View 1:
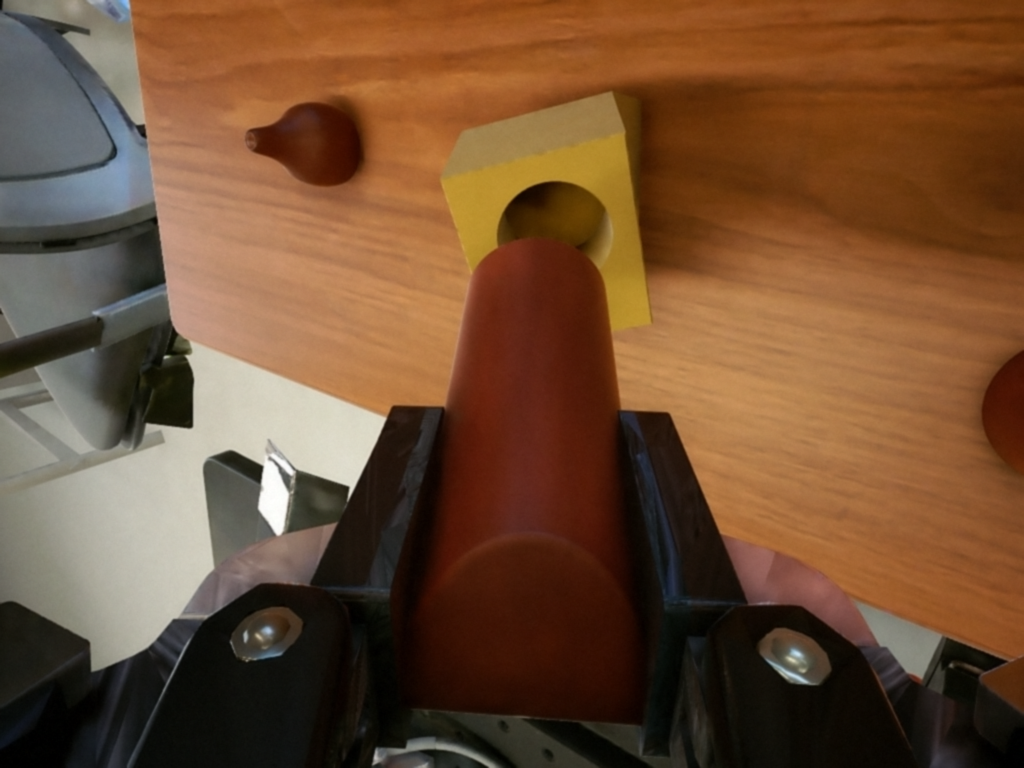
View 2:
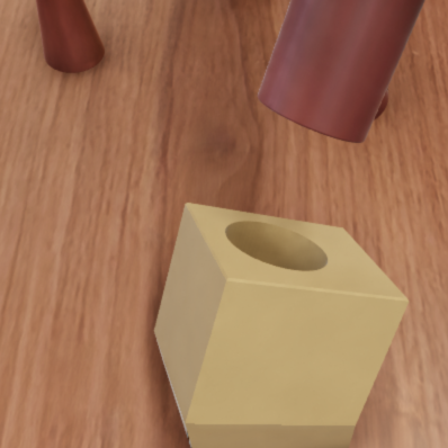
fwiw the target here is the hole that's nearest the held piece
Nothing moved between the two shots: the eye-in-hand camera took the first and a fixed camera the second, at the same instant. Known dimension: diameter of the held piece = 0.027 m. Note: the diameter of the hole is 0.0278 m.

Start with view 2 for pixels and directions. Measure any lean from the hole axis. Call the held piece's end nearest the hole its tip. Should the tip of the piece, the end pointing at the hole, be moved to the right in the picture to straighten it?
Yes
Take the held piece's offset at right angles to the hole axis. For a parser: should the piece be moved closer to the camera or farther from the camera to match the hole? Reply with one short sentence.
It should be moved farther from the camera.
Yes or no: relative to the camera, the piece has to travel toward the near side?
No
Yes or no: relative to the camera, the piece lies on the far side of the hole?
No
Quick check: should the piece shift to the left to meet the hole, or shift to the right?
It should shift to the right.
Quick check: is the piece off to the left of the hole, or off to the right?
It's off to the left.
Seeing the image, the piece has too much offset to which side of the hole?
The left
